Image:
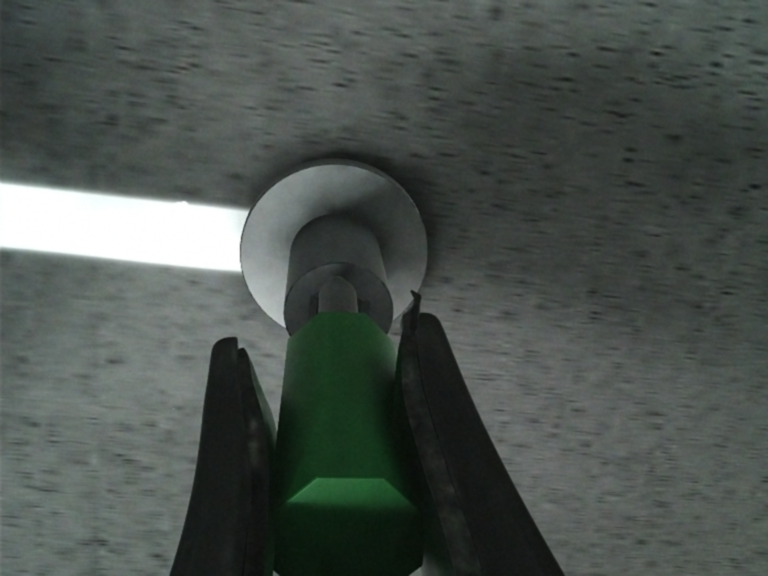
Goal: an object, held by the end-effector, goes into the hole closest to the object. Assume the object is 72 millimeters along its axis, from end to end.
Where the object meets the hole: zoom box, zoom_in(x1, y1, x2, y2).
zoom_in(220, 170, 440, 390)
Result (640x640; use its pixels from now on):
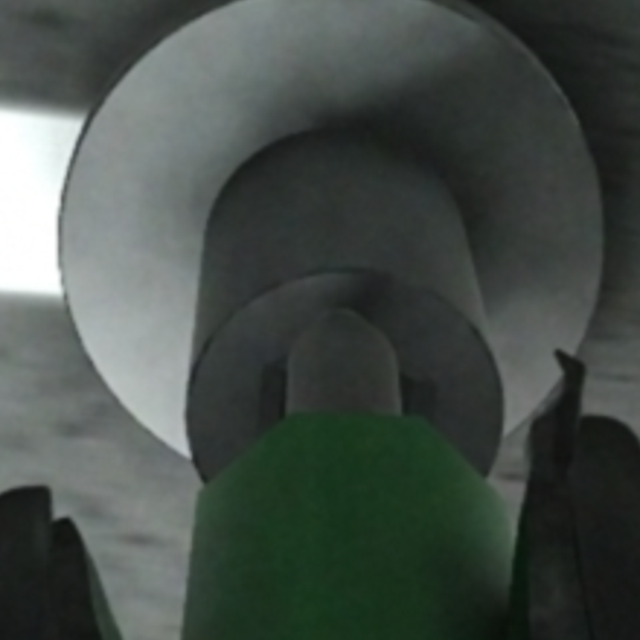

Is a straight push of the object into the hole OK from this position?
Not yet. Move the object 7.1 mm away from the camera. Then push it straight in.
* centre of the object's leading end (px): [340, 328]
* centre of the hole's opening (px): [346, 419]
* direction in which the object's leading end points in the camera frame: [-0.08, -0.37, 0.93]
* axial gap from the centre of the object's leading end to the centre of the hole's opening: 0.9 mm
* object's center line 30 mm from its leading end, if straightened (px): [354, 534]
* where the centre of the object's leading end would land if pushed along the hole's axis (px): [340, 323]
